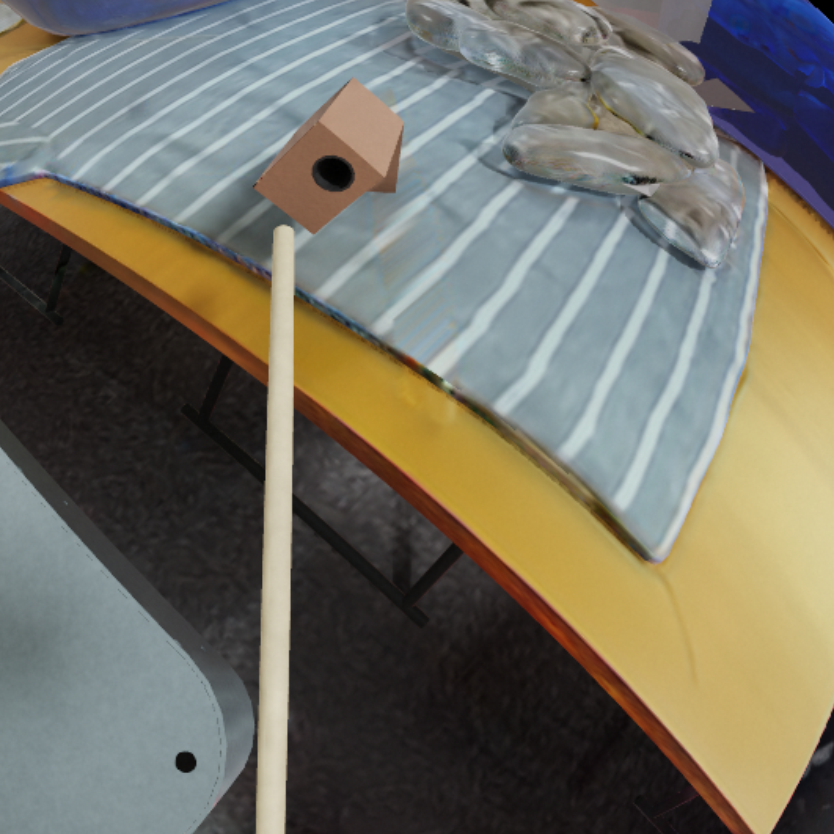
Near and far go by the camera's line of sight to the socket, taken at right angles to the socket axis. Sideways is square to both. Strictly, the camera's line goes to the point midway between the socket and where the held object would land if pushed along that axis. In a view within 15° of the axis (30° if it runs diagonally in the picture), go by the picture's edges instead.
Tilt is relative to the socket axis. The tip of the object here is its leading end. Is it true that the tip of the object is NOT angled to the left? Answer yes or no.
no
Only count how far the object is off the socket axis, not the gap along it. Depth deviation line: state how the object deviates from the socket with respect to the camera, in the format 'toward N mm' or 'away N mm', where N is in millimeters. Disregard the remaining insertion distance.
away 9 mm
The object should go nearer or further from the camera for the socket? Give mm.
Nearer, 9 mm.
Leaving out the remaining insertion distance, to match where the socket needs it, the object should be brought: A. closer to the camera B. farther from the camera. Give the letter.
A
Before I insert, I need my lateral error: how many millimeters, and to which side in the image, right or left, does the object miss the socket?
4 mm, left
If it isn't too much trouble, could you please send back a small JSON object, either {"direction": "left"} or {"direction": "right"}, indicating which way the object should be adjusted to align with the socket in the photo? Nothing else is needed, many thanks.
{"direction": "right"}
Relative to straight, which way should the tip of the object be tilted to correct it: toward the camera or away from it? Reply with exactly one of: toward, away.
away
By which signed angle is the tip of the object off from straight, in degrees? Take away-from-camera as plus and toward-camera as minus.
-5°
